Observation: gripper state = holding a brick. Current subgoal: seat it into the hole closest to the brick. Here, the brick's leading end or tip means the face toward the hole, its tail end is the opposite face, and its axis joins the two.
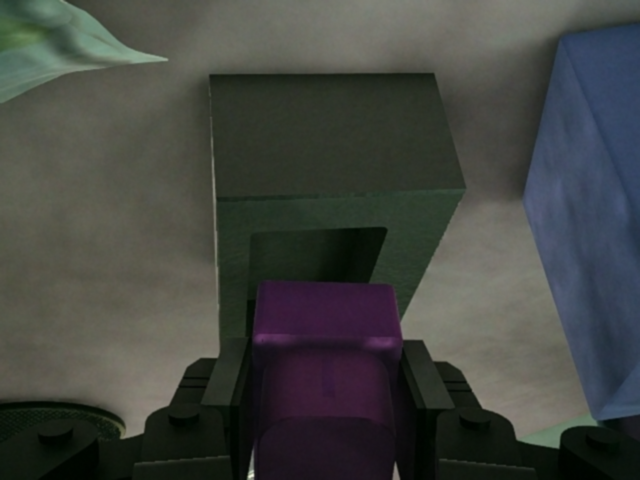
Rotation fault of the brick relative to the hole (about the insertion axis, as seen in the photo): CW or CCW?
CCW

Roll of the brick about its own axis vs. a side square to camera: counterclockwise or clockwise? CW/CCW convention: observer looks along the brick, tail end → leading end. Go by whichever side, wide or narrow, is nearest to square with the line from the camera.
Clockwise

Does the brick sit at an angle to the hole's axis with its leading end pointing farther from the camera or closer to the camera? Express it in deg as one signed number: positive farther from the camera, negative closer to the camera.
27

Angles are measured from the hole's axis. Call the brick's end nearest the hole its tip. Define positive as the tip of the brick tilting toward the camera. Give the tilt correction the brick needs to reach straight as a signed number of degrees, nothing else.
27

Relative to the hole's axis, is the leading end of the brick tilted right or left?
Right

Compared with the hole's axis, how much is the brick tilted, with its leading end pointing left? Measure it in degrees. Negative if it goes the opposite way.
-5

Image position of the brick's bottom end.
(320, 387)

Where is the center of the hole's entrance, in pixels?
(307, 295)

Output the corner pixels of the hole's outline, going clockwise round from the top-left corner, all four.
(250, 232), (389, 226), (347, 340), (244, 347)

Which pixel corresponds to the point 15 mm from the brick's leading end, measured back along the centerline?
(321, 435)

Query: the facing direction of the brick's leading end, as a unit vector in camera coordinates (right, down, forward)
[-0.01, -0.53, 0.85]

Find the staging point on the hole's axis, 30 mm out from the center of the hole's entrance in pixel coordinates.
(321, 407)

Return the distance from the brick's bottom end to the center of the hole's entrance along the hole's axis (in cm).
2.5

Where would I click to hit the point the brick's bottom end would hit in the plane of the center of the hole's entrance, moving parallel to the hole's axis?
(309, 295)
